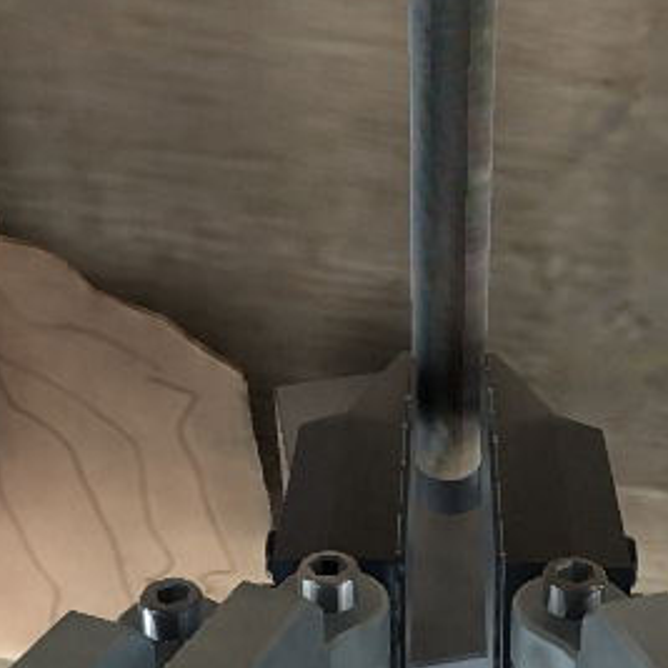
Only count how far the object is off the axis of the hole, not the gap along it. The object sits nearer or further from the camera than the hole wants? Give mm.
Nearer, 3.6 mm.
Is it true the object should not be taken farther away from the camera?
No
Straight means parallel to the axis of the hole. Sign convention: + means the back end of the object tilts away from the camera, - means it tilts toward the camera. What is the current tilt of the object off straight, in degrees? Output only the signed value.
+5
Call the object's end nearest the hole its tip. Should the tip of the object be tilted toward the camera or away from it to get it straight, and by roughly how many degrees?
Away from the camera, 5°
